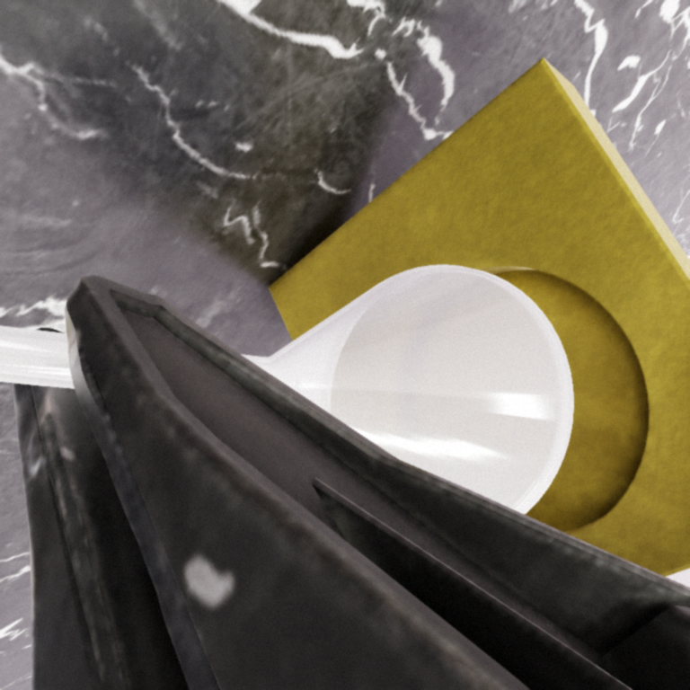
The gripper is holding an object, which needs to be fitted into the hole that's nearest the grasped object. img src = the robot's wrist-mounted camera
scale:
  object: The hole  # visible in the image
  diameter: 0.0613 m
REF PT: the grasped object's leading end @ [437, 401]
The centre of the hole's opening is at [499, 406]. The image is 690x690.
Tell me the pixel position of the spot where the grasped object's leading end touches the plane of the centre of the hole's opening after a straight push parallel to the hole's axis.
[453, 398]
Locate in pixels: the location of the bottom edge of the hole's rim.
[531, 546]
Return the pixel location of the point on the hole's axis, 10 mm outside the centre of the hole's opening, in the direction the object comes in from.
[480, 410]
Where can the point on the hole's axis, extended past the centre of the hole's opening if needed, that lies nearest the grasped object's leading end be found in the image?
[485, 409]
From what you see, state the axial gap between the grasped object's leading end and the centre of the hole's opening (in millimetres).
7.7
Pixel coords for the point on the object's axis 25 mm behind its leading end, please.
[375, 395]
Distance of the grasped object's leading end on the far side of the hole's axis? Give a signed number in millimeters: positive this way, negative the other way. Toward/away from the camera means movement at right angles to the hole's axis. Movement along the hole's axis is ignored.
10.9
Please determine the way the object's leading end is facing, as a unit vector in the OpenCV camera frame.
[0.58, 0.12, 0.81]
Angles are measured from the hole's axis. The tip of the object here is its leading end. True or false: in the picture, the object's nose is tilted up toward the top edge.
False
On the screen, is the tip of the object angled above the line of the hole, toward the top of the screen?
No
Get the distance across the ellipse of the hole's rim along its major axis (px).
284
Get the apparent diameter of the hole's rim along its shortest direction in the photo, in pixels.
262
